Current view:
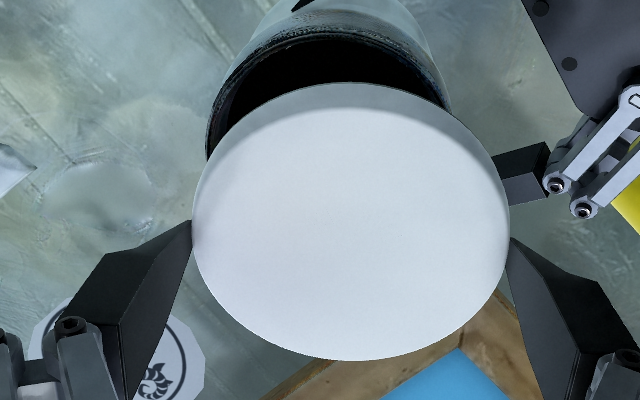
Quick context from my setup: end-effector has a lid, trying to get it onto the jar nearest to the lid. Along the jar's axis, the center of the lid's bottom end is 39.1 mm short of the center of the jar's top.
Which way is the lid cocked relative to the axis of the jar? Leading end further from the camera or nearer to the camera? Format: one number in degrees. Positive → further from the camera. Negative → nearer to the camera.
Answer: -9
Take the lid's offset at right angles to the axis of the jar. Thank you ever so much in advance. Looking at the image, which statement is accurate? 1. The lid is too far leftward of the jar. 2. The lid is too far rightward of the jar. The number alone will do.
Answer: 2
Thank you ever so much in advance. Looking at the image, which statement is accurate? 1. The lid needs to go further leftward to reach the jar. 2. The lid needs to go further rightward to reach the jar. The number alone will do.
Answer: 1
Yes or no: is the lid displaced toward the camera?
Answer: No
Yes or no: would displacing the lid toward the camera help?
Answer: Yes
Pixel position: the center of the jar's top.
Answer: (329, 161)
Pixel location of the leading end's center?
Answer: (349, 224)
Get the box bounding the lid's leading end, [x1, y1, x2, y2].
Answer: [197, 82, 504, 335]
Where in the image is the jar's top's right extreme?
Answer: (456, 169)
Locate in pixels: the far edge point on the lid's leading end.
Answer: (341, 335)
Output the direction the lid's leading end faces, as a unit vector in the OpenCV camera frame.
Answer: [0.06, -0.54, 0.84]
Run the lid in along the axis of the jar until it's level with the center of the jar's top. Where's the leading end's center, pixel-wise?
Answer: (350, 173)
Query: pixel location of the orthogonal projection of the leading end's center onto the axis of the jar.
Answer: (324, 210)
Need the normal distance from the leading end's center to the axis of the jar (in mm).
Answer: 8.1 mm
